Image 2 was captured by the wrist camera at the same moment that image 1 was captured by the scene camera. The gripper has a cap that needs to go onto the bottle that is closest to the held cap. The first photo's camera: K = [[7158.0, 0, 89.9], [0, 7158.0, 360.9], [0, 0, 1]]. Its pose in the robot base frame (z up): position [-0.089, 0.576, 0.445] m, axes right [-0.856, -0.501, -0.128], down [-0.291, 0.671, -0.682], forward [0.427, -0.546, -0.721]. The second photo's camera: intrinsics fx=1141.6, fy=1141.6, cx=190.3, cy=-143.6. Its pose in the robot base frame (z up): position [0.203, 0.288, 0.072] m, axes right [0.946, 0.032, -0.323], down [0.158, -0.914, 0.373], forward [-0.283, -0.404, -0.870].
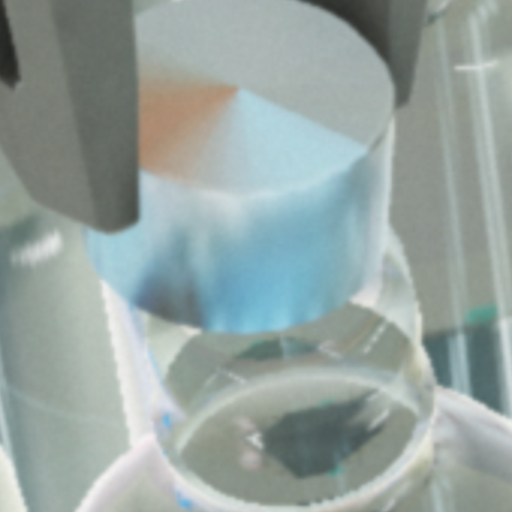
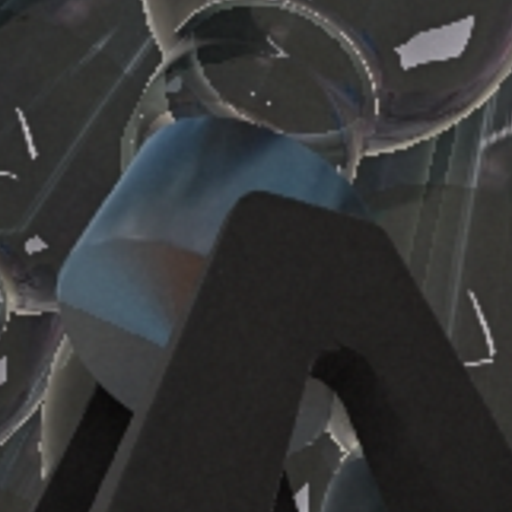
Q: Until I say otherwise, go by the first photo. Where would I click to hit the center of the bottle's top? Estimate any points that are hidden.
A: (273, 279)
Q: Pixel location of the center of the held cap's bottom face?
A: (233, 228)
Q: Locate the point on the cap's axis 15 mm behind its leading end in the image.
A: (239, 104)
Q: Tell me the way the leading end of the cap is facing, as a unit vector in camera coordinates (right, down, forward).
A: [-0.02, 0.73, 0.69]
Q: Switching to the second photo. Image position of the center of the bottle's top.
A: (225, 181)
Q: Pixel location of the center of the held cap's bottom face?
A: (253, 223)
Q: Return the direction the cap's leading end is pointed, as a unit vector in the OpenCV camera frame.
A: [0.41, -0.47, 0.78]
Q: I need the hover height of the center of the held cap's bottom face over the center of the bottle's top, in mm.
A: 3.9 mm
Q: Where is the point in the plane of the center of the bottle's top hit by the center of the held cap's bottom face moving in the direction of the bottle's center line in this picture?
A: (263, 199)
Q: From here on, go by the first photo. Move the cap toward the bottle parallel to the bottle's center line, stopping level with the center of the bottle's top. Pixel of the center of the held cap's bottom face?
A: (238, 258)
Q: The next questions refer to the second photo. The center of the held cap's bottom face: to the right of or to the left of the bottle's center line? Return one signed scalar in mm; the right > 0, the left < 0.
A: +4.5
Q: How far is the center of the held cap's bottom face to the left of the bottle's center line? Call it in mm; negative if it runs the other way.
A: -4.5
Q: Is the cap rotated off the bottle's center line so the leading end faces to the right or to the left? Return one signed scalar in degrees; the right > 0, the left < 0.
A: +3.4
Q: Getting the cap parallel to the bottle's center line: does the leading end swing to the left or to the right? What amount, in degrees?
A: Left, 3.4°
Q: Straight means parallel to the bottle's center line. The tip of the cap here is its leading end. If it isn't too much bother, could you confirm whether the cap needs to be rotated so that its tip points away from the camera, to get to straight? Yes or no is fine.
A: Yes
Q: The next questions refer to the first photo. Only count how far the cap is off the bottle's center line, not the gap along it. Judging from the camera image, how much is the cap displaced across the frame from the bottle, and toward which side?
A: 2.9 mm toward the left
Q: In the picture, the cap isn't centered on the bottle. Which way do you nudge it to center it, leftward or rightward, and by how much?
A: Rightward, 2.9 mm
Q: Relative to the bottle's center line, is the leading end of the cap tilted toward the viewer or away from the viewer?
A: Toward
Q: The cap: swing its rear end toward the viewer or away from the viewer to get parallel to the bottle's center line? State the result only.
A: Toward
